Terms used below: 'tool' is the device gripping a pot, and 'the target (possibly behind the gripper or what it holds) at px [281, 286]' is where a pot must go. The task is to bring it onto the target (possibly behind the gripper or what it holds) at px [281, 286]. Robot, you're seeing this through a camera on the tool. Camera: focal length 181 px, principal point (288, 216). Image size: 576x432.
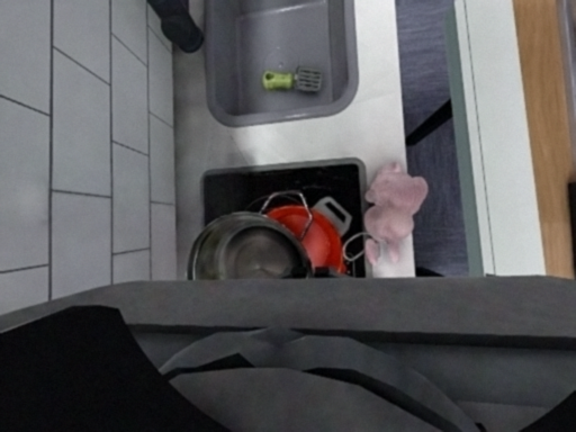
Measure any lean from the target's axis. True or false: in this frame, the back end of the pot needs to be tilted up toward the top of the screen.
True
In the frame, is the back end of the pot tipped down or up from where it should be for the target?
down
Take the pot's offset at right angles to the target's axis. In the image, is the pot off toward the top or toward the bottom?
Top
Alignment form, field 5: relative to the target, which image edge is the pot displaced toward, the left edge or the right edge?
Left edge
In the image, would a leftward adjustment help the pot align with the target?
No
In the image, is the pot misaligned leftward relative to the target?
Yes
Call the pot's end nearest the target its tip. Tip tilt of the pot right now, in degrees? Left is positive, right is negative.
-6°
